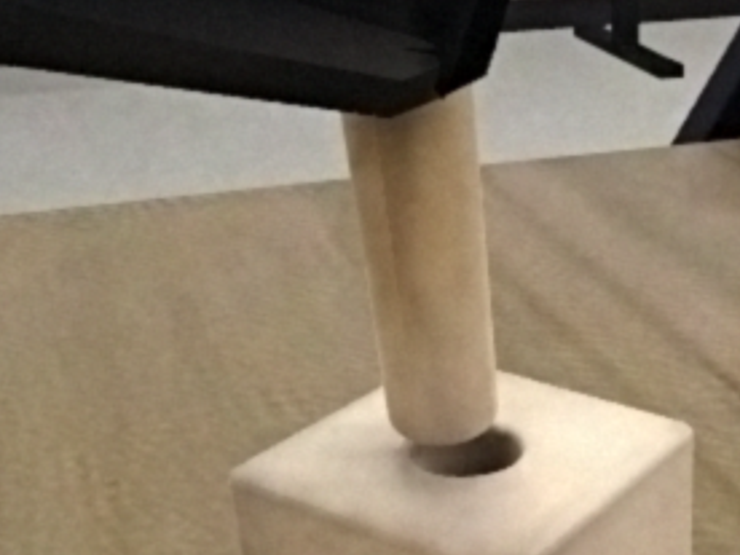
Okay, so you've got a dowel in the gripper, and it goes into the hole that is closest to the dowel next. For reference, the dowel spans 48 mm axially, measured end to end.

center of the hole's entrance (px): (467, 447)
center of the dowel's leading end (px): (443, 413)
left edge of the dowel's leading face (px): (388, 417)
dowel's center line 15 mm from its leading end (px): (426, 263)
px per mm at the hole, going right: 11.7
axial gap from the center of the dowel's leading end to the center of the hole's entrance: 3.2 mm
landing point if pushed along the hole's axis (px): (446, 446)
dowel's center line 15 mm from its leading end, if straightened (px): (429, 243)
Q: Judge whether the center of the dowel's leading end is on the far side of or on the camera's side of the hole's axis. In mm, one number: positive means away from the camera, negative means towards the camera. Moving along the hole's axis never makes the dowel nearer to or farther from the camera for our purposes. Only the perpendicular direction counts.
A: 0.5
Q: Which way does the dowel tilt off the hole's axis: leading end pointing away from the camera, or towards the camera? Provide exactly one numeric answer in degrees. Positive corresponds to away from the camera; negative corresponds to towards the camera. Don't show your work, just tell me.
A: 14
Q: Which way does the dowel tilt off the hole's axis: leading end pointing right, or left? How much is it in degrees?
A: 1 deg right
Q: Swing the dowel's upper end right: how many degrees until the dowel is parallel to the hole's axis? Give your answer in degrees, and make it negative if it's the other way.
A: 1
